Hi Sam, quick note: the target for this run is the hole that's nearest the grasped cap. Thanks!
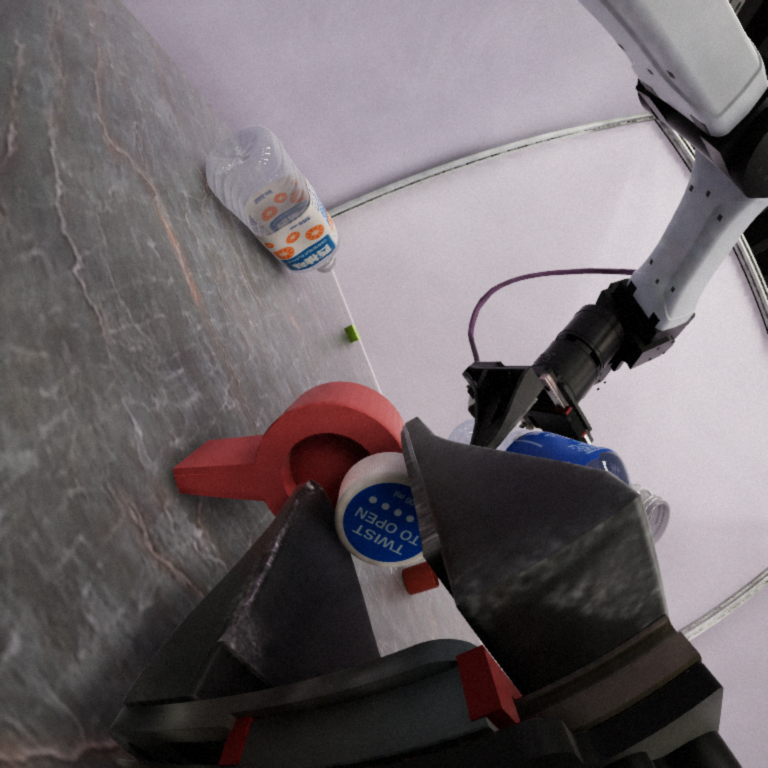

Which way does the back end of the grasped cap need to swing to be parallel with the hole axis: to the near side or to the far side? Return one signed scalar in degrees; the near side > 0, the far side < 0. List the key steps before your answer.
If it were straight, the grasped cap would be seen about 29° from end-on
It's seen about 26° from end-on
Its back end leans 29 - 26 = 3° to the near side, so its leading end points to the far side
Answer: -3
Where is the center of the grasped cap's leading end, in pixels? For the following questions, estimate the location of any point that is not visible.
[389, 499]
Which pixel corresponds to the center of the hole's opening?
[330, 480]
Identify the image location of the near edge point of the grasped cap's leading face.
[400, 452]
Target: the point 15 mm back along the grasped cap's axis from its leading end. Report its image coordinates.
[389, 523]
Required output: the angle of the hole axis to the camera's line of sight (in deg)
28°
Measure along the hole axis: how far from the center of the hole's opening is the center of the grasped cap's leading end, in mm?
6.0 mm
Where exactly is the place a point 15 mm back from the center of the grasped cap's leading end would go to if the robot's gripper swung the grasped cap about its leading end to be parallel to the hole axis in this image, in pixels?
[388, 526]
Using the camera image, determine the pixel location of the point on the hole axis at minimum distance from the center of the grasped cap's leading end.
[327, 488]
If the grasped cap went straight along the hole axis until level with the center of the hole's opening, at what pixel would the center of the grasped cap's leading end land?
[390, 490]
